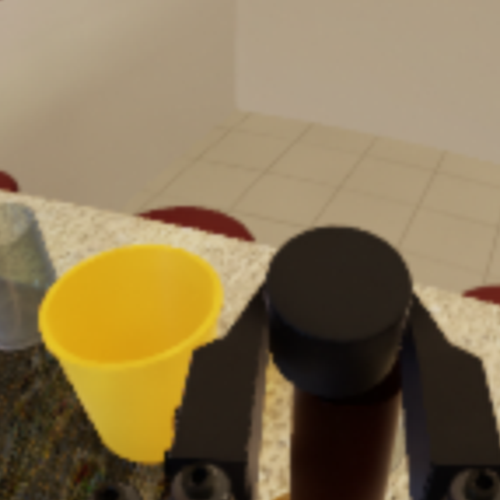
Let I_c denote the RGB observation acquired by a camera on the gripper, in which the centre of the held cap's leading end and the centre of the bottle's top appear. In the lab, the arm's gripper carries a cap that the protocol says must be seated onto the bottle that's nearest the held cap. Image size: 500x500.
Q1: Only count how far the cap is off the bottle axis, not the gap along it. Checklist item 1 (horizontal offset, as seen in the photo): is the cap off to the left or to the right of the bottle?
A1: Left
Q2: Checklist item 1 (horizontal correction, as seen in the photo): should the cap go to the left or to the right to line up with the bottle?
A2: Right
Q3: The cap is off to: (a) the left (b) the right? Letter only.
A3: a
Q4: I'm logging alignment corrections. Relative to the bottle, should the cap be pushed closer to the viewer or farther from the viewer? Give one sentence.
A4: It should be pushed closer to the viewer.
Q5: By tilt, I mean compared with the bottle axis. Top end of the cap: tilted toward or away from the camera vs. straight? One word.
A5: toward
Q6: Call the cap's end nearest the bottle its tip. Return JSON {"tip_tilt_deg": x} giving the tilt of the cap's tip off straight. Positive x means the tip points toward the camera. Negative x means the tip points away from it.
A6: {"tip_tilt_deg": -14}
